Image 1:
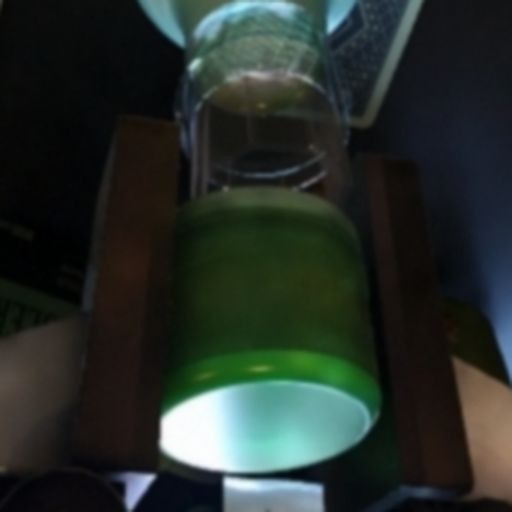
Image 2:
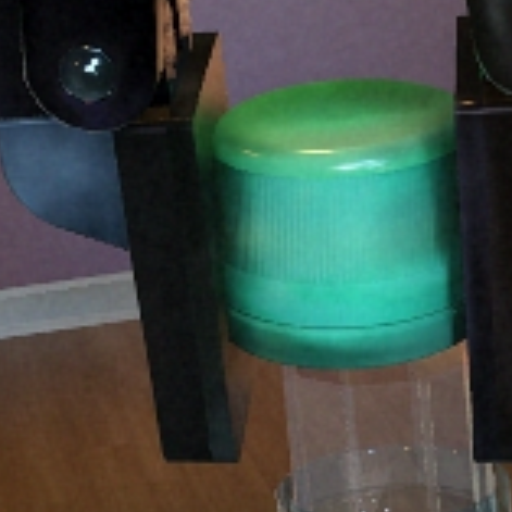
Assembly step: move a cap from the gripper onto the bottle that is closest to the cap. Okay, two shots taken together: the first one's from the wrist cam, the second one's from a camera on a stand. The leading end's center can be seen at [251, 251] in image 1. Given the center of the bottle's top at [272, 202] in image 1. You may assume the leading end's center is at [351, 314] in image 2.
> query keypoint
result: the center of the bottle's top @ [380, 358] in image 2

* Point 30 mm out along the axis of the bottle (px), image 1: [294, 437]
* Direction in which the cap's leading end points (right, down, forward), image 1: [-0.05, -0.66, 0.74]
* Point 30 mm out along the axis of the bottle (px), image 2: [352, 58]
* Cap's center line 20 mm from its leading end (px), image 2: [339, 118]
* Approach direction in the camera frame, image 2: [0.13, 0.97, 0.22]
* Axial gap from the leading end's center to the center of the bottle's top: 6 mm
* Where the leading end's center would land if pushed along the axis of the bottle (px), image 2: [356, 368]
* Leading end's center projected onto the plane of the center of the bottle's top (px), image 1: [249, 217]
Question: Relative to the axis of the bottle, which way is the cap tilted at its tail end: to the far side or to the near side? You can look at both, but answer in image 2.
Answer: Near side
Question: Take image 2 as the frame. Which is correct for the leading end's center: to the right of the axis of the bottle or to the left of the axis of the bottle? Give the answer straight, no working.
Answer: Left
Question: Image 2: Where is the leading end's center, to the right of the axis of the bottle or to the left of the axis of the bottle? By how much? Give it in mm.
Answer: Left, 2 mm
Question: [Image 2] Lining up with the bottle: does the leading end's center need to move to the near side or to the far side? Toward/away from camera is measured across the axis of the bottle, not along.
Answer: Far side
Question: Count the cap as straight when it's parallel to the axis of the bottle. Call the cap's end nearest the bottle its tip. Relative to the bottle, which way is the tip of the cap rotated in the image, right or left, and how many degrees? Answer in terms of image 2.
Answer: Left, 2 degrees
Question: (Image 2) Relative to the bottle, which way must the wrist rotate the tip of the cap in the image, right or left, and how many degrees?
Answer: Right, 2 degrees
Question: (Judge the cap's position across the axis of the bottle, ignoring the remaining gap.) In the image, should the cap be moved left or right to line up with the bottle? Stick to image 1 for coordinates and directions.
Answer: Right
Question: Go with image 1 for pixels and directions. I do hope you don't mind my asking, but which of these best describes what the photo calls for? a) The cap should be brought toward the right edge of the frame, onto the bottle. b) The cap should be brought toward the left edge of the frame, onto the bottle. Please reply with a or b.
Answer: a
